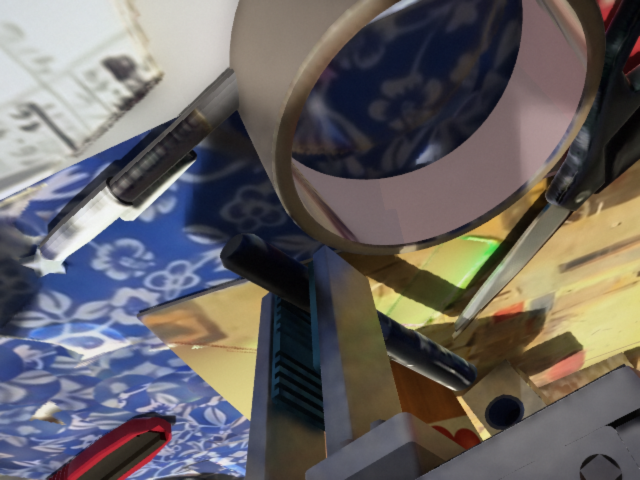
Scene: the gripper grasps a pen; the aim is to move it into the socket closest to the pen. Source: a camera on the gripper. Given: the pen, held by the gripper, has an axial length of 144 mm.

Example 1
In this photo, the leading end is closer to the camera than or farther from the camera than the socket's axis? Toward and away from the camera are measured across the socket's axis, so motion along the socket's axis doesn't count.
Closer

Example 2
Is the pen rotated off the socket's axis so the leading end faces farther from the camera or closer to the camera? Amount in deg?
Closer, 7°

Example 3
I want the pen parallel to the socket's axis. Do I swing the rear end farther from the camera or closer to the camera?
Closer
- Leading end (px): (464, 377)
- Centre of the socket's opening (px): (504, 412)
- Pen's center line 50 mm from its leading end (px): (405, 344)
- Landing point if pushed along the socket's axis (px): (520, 410)
